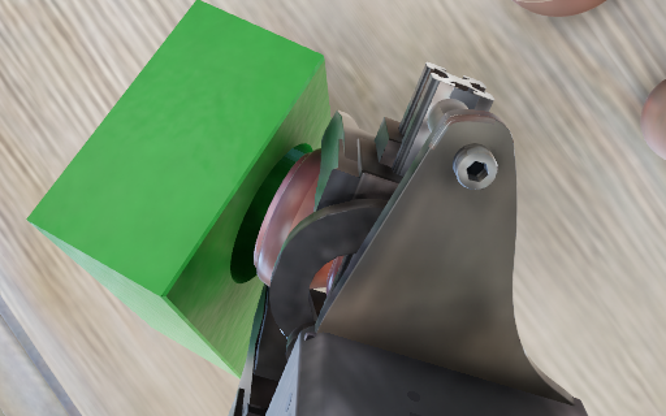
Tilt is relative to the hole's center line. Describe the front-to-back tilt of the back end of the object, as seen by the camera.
Leaning away from the camera

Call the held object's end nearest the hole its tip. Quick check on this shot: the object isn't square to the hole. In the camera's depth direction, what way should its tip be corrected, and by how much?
Away from the camera, 4°

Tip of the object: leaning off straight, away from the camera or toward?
Toward

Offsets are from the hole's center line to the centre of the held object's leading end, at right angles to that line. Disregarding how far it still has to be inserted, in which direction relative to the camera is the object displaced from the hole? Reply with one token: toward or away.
toward

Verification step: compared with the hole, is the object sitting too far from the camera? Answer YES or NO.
NO

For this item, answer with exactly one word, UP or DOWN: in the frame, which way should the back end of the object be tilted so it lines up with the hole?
DOWN

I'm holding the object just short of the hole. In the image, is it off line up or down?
up
